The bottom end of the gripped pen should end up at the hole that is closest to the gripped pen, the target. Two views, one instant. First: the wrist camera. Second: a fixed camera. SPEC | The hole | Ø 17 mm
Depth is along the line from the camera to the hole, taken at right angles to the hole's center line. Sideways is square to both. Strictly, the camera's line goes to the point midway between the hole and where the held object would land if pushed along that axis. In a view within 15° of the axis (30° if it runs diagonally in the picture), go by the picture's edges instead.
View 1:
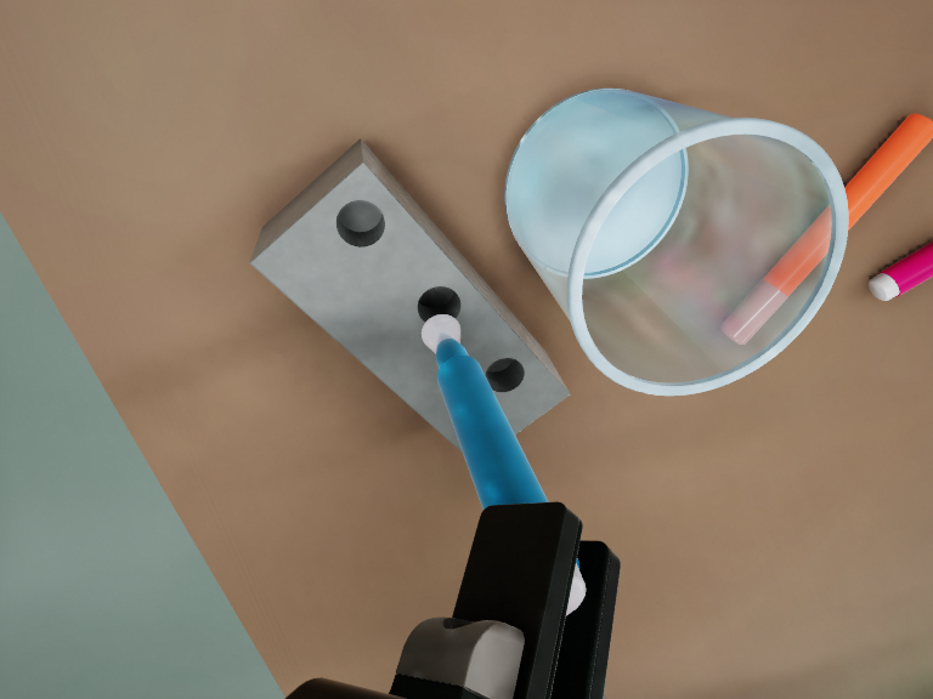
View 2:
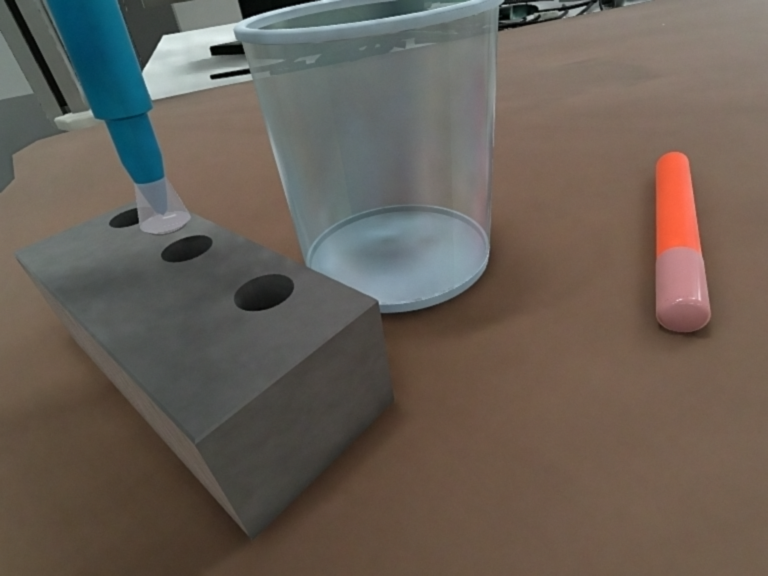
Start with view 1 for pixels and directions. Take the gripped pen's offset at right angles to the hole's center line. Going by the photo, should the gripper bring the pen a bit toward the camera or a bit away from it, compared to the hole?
A bit toward the camera, 4.2 mm.
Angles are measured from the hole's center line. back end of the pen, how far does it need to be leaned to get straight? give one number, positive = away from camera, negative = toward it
+1.6°
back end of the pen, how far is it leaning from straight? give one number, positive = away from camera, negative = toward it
-1.6°
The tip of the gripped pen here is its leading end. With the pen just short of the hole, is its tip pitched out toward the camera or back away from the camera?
Back away from the camera
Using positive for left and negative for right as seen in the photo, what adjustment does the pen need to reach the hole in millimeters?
-2.3 mm
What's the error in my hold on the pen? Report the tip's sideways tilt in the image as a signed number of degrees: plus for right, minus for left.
-3.1°
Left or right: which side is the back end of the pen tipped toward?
Right
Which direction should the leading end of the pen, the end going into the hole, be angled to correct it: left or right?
right
